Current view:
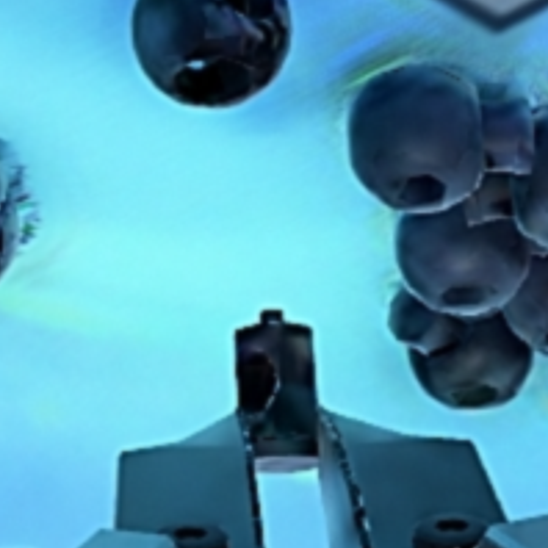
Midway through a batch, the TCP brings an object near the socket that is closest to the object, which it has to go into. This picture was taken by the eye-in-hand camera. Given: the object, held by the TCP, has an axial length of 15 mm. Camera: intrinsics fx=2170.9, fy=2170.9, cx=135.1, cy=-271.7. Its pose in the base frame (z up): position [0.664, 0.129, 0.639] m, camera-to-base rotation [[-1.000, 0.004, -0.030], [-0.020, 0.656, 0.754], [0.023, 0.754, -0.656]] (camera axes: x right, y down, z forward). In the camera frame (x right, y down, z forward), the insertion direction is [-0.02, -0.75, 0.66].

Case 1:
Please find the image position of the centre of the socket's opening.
(213, 81)

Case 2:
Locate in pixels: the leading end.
(271, 311)

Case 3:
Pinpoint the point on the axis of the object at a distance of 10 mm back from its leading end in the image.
(277, 410)

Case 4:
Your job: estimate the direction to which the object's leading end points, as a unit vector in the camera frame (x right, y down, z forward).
[-0.03, -0.87, 0.49]

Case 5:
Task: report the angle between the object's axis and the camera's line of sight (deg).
76

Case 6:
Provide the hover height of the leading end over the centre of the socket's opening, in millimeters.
25.9

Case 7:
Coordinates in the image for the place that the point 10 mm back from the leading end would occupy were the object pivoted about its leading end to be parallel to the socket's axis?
(277, 403)

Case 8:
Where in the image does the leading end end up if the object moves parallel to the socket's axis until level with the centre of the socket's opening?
(256, 96)

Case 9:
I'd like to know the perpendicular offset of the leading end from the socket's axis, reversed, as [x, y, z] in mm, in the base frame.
[4.9, -3.2, 0.0]

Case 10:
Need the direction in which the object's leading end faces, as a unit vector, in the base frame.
[0.01, -0.20, -0.98]

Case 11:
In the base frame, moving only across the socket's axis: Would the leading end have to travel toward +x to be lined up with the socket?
yes

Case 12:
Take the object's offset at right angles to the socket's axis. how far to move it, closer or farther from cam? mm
closer, 3.6 mm

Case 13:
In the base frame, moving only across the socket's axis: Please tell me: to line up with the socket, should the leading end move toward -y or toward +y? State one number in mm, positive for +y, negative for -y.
-3.2

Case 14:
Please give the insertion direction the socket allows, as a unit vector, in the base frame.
[0.00, 0.00, -1.00]

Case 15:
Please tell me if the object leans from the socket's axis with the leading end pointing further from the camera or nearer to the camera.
nearer
